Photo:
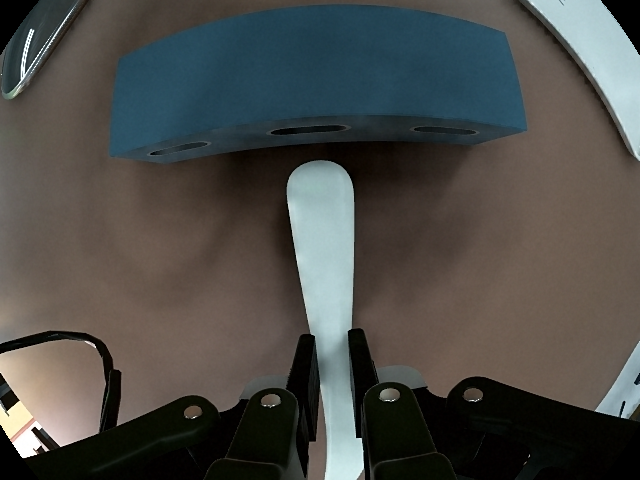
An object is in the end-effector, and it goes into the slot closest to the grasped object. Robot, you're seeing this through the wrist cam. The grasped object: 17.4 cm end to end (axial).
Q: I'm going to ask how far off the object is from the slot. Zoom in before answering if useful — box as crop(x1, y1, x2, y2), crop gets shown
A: crop(90, 90, 450, 450)
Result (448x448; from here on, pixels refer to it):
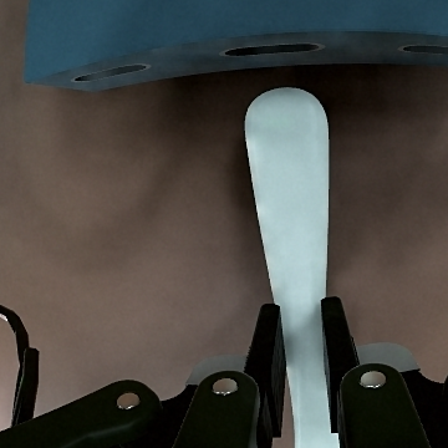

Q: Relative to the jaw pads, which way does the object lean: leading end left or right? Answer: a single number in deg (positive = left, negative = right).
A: -1

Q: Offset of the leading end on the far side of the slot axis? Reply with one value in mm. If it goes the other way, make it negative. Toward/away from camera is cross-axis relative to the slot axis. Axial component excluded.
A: 8.6

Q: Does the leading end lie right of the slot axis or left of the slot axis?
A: Right

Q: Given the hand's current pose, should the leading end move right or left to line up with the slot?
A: Left

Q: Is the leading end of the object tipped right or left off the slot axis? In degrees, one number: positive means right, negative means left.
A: -1

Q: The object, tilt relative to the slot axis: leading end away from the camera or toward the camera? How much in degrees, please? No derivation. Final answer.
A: Away, 10 degrees
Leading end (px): (282,88)
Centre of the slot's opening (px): (271,49)
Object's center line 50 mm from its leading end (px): (296,257)
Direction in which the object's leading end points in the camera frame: [-0.08, -1.00, 0.00]
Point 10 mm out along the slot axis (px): (273,85)
